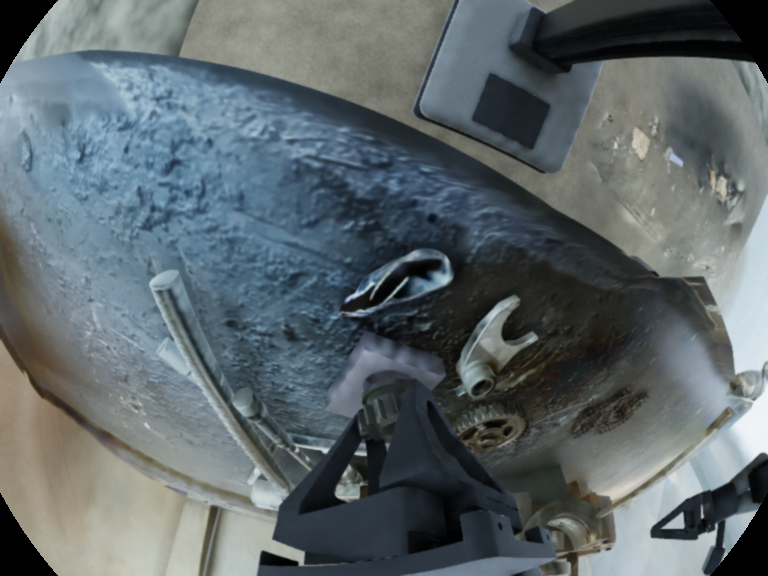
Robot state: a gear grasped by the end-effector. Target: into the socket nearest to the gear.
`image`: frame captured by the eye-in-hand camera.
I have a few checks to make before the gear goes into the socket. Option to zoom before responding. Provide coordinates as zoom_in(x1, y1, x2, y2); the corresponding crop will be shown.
zoom_in(320, 290, 450, 420)
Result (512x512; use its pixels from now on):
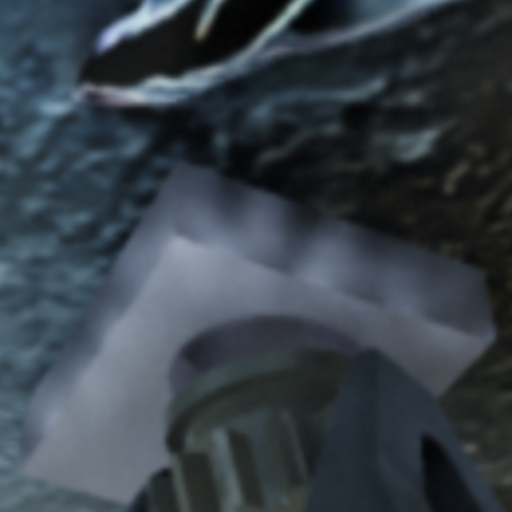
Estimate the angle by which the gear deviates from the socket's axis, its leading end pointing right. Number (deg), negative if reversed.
-12
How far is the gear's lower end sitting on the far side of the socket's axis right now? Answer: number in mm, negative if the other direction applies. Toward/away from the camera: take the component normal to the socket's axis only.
-6.8
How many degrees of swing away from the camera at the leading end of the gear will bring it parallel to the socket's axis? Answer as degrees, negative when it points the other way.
9
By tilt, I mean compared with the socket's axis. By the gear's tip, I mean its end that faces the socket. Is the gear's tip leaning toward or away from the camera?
It's leaning toward the camera.
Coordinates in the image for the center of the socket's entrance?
[270, 381]
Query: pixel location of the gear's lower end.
[266, 406]
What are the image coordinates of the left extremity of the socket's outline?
[168, 382]
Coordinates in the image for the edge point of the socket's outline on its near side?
[269, 314]
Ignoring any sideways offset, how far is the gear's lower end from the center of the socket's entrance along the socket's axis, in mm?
9.9 mm
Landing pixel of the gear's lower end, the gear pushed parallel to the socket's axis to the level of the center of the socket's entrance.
[265, 353]
